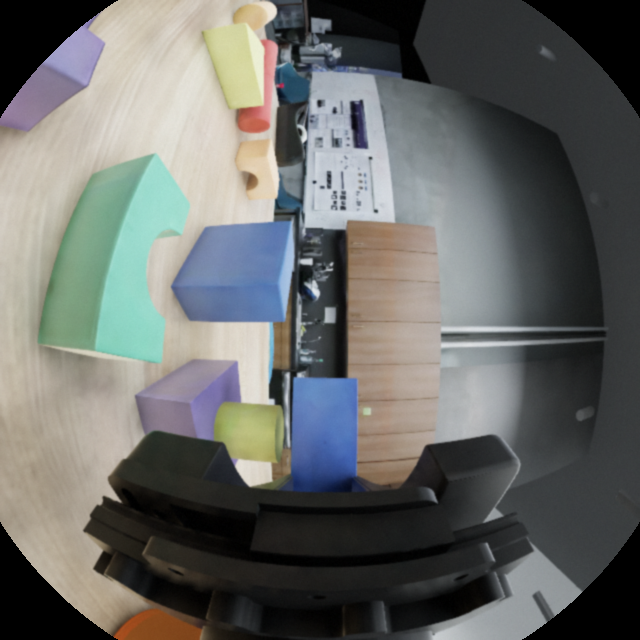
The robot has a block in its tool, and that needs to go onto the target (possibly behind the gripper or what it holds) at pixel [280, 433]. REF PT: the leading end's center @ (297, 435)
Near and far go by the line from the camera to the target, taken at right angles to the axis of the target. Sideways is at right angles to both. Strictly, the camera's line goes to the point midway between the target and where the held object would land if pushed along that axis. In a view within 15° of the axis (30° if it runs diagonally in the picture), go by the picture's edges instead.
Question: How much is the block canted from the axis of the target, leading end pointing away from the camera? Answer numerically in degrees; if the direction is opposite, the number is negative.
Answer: 0
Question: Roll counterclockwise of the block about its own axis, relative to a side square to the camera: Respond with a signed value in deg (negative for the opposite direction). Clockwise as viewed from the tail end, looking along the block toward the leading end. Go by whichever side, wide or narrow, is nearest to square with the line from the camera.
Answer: 7
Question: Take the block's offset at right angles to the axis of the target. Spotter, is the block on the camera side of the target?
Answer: No
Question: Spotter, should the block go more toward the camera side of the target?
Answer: Yes
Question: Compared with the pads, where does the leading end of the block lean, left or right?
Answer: left
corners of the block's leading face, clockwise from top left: (292, 376), (302, 385), (301, 473), (290, 506)
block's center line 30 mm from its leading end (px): (341, 436)
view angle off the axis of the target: 81°
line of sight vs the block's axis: 85°
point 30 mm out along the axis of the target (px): (326, 435)
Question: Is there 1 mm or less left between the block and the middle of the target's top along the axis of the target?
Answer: no
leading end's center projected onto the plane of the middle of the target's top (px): (283, 435)
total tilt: 1°
